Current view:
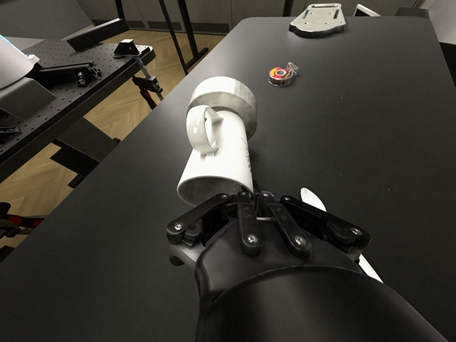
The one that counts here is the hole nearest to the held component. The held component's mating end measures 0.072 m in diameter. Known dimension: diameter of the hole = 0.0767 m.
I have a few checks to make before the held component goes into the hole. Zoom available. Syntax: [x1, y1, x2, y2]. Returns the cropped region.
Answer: [150, 70, 300, 220]
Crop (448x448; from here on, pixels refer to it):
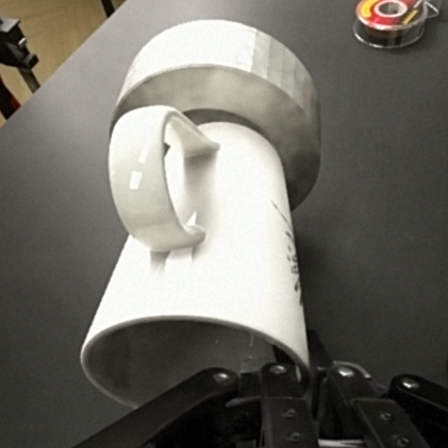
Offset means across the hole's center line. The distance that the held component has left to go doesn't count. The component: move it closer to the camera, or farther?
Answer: Farther
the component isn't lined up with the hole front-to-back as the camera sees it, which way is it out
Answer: forward, toward the camera
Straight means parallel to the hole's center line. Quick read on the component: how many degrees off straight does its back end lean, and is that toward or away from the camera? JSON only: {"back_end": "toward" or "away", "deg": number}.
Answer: {"back_end": "toward", "deg": 10.9}
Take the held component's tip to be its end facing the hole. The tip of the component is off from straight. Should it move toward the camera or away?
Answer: toward
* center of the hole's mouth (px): (214, 166)
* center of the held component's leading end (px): (223, 179)
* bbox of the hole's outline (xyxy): [149, 108, 280, 209]
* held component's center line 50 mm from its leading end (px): (214, 239)
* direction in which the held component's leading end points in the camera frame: [0.07, -0.79, 0.61]
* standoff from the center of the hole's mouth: 10.0 mm
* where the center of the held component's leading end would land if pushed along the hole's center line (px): (225, 166)
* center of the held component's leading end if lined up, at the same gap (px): (212, 179)
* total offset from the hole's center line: 6.3 mm
